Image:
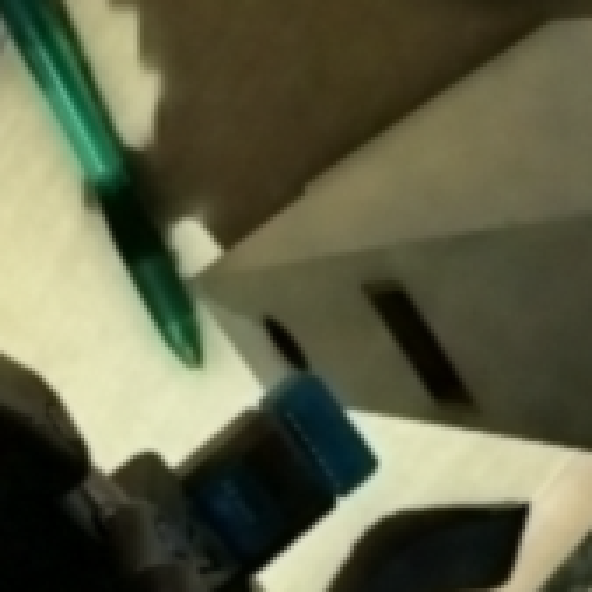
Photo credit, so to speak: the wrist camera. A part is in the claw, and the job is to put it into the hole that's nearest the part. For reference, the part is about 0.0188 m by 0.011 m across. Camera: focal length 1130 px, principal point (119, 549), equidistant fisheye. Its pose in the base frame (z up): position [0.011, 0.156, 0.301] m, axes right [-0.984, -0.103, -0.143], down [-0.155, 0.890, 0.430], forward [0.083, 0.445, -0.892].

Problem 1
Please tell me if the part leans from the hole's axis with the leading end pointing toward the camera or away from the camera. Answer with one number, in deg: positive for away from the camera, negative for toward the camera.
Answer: 0

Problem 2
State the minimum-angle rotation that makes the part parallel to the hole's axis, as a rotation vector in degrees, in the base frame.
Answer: [0, 0, -1]

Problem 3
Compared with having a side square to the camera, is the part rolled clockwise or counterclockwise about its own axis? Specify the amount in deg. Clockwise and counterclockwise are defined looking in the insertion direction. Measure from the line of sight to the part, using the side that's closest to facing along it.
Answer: Clockwise, 16°

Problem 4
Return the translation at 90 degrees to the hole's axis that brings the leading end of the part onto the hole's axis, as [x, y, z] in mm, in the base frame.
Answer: [0.4, -0.3, -0.3]

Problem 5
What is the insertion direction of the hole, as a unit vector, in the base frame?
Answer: [-0.67, -0.61, -0.42]

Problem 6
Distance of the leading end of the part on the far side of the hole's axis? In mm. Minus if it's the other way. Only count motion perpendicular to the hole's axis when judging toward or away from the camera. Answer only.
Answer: -0.1

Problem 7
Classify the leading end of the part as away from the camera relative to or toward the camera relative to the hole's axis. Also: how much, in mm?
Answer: Toward, 0.1 mm

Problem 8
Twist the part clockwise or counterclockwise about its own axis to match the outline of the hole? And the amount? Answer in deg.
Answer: Clockwise, 1°

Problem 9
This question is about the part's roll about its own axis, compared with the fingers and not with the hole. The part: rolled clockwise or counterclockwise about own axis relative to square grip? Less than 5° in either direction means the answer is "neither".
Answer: neither
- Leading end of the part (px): (339, 416)
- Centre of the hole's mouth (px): (420, 348)
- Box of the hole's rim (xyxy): [366, 290, 475, 405]
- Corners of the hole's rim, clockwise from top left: (366, 293), (403, 290), (475, 405), (435, 400)
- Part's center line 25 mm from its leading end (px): (216, 519)
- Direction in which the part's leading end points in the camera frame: [0.77, -0.64, 0.04]
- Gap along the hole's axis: 17.7 mm
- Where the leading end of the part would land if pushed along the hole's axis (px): (423, 350)
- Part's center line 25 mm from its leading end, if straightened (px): (214, 516)
